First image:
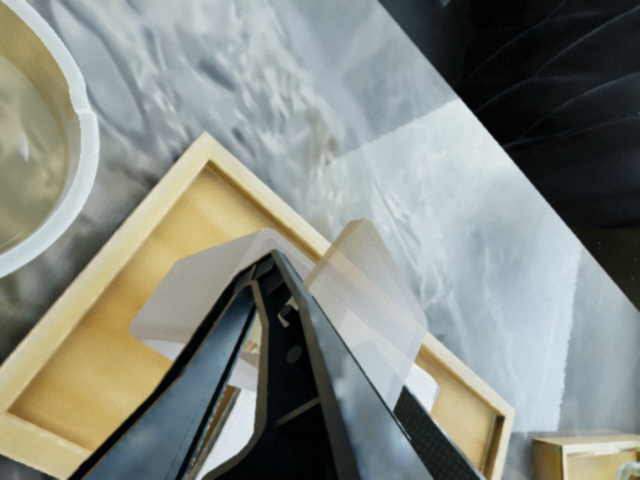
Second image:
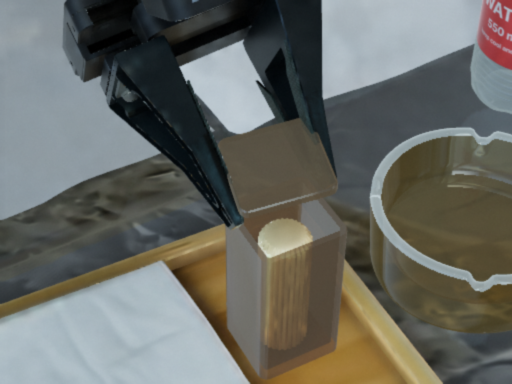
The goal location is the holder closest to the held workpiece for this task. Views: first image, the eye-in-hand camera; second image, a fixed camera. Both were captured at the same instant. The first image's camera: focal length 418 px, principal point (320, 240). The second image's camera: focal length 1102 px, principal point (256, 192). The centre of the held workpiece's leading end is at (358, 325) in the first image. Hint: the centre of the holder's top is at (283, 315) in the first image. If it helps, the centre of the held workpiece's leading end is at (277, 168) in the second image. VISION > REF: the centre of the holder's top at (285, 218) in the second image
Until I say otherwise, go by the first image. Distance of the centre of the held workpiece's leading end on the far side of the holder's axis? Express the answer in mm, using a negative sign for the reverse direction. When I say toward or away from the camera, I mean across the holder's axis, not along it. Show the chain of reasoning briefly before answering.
The first image: leading end at (358, 325), holder at (283, 315)
The second image: leading end at (277, 168), holder at (285, 218)
Let g be the gap along the axis, d the offset away from the first image's camera, and s the offset downward in the first image
s ≈ 2.7 mm
In the first image it looks 18.0 mm out along the axis: 0.52 g + 0.86 d - 0.02 s = 18.0
In the second image it looks 19.1 mm out along the axis: 0.71 g - 0.63 d + 0.33 s = 19.1
Solving: g = 28.8 mm, d = 3.6 mm
Answer: 3.6

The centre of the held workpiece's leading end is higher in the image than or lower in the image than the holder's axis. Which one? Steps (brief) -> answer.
Leading end at (358, 325), holder at (283, 315)
Gap along the axis ≈ 28.9 mm
Pushed straight on, it lands at (293, 324)
Its miss has a component of 9.2 px down in the image
Scale that way ≈ 3.48 px/mm
Offset = 9.2 / 3.48 = 2.6 mm
Answer: lower

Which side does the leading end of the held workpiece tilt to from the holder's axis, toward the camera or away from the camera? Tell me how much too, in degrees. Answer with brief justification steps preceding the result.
Leading end at (358, 325)
10 mm back along its center line: (394, 325)
If it were straight, that would be at (389, 325)
The difference has a component of 5.8 px away from the camera
At about 3.2 px/mm, that's 5.8 / 3.2 = 1.8 mm
Its back end leans asin(1.8 / 10) = 10° that way, so its leading end points toward the camera
Answer: toward, 10°

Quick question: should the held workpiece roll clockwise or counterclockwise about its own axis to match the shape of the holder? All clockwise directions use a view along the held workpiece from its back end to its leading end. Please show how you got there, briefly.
Across its leading end, its midline runs from (320, 393) to (389, 272)
Matched to the holder, that would run from (330, 404) to (381, 261)
So it's rolled about 12° clockwise
Answer: counterclockwise

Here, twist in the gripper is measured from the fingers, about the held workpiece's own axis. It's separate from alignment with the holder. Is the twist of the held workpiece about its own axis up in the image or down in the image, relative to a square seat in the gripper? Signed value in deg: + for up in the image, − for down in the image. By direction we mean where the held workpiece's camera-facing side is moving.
12

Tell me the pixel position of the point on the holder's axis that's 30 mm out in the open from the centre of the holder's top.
(350, 313)

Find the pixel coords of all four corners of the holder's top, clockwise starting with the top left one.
(265, 220), (354, 296), (301, 411), (189, 339)

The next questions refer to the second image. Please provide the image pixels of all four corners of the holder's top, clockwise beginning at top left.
(220, 204), (303, 174), (352, 232), (265, 265)

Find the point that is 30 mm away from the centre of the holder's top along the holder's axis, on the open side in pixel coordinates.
(287, 163)

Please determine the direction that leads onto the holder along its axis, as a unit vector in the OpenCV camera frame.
[-0.01, 0.72, 0.69]

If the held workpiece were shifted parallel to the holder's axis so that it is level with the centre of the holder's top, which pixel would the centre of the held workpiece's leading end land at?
(275, 220)

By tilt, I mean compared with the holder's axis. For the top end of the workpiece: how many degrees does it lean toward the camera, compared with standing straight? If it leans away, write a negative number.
+9°

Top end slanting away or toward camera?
toward
